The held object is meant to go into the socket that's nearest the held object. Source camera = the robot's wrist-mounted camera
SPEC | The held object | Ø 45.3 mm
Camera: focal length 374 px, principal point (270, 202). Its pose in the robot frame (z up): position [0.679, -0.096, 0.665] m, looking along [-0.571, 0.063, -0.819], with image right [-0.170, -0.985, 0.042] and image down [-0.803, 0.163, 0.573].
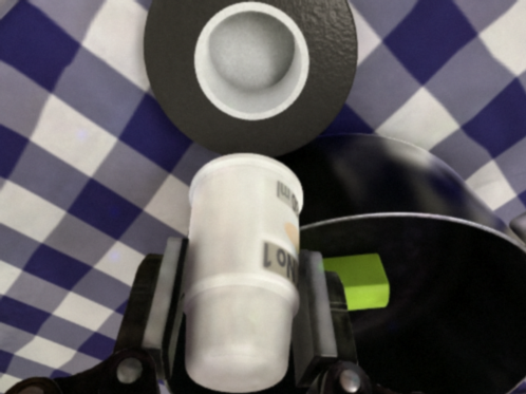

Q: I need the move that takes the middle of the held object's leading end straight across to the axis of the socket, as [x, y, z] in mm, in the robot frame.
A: [32.6, -9.0, 0.0]
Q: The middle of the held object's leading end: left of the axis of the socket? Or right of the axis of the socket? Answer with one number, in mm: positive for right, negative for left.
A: -2
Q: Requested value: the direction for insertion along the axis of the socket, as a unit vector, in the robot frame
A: [0.00, 0.00, -1.00]
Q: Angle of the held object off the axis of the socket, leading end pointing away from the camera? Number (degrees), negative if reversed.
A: -11
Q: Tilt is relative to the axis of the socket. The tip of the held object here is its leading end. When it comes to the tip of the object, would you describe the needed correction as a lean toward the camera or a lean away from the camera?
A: Away
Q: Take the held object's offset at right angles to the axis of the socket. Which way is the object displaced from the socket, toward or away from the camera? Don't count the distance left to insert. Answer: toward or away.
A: away
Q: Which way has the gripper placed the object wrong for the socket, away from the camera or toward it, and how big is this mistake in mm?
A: Away from the camera, 34 mm.
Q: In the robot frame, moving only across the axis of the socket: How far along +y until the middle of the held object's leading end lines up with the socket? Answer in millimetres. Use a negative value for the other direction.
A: -9
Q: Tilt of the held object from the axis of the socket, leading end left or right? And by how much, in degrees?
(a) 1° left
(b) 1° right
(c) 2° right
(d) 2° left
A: c
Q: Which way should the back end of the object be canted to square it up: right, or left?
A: It should be canted right.
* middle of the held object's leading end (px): (246, 196)
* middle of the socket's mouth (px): (252, 66)
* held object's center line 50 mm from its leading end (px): (240, 309)
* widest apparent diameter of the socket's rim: 103 px
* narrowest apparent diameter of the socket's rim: 99 px
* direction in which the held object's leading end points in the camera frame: [0.00, -0.71, 0.70]
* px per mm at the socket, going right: 2.0
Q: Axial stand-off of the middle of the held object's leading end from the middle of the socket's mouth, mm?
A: Hard to tell from nearly end-on: probably 59 to 79 mm. A look from the side would settle it.
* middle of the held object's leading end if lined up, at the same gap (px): (252, 117)
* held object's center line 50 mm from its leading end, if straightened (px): (245, 290)
